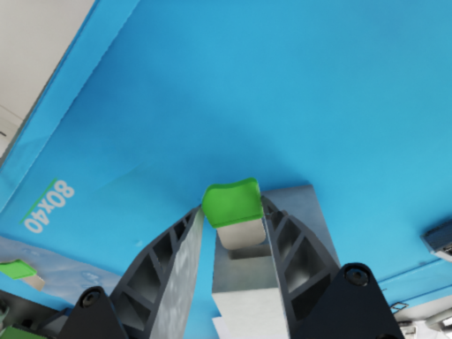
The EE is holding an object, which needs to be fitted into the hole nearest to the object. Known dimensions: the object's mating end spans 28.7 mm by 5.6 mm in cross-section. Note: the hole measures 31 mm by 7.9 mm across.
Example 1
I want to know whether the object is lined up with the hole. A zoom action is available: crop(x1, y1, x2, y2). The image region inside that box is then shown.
crop(190, 140, 320, 270)
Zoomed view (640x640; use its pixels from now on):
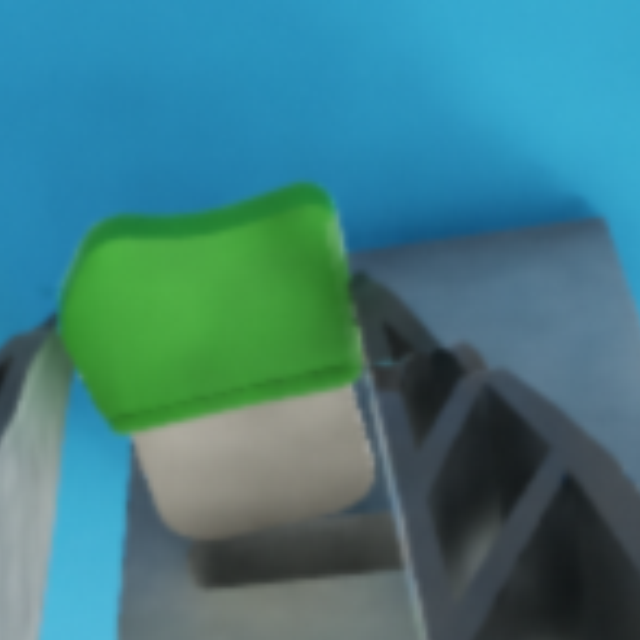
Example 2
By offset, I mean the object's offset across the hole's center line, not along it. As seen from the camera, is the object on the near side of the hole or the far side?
far
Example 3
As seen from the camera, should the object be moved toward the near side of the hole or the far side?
near
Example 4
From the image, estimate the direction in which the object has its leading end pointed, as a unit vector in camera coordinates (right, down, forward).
[0.24, 0.78, 0.58]
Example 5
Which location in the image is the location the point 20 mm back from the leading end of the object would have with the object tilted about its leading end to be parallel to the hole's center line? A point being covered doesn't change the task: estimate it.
[245, 410]
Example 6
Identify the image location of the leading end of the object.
[277, 524]
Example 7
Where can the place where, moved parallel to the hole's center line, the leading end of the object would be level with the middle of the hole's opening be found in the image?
[278, 527]
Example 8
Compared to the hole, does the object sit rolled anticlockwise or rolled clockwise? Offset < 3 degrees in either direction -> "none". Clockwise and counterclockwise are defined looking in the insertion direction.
Anticlockwise
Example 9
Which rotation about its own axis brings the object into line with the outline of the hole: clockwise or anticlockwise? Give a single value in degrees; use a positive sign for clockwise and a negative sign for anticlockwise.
6.5
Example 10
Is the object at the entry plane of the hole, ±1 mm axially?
Yes
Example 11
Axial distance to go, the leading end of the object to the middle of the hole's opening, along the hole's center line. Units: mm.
1 mm
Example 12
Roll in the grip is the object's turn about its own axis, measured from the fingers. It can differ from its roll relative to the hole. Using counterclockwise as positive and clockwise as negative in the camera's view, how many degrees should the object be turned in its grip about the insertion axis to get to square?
-5.8°
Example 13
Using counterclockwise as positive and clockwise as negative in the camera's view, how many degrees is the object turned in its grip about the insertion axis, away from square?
+5.8°
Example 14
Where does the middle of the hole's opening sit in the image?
[320, 547]
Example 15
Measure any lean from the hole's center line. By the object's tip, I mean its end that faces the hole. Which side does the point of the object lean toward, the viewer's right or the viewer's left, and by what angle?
The viewer's right, 1.6°
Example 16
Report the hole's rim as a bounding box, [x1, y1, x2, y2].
[185, 503, 463, 592]
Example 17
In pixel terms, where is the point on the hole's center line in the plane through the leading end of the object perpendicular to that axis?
[319, 544]
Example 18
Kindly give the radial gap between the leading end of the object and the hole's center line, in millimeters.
6
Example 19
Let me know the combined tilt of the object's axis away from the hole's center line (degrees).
1.7
